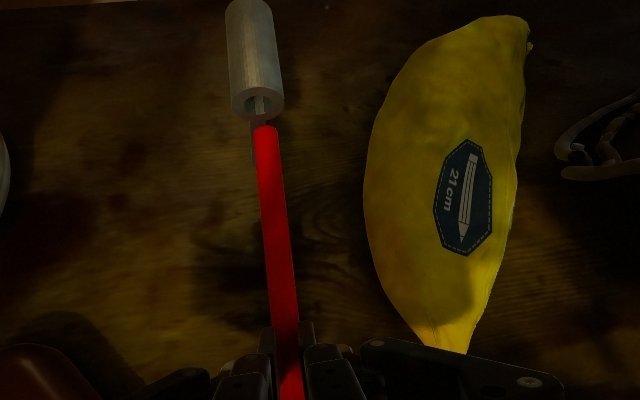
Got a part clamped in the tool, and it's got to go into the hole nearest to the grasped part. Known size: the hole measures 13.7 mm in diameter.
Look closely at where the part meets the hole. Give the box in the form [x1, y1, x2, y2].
[180, 80, 330, 230]
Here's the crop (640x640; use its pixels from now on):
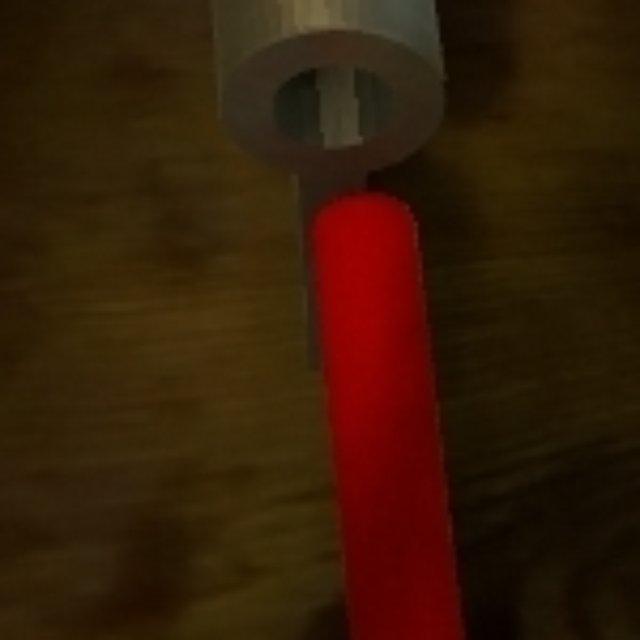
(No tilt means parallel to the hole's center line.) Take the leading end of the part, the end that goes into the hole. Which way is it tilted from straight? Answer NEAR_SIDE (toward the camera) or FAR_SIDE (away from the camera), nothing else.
NEAR_SIDE
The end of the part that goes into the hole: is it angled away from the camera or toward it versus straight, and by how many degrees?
Toward the camera, 10.4°
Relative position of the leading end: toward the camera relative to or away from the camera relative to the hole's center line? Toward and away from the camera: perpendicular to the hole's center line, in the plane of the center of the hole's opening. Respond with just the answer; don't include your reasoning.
away
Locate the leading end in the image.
(361, 207)
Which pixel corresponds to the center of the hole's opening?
(334, 107)
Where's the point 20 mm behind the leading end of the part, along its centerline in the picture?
(378, 367)
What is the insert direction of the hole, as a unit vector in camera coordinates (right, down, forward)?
[-0.15, -0.89, 0.44]
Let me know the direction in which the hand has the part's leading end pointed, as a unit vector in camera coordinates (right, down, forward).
[-0.13, -0.95, 0.27]
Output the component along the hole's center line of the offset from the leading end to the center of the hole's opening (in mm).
4
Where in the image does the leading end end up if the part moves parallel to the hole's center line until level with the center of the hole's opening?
(358, 180)
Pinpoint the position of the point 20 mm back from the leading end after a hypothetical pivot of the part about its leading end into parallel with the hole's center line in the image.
(377, 353)
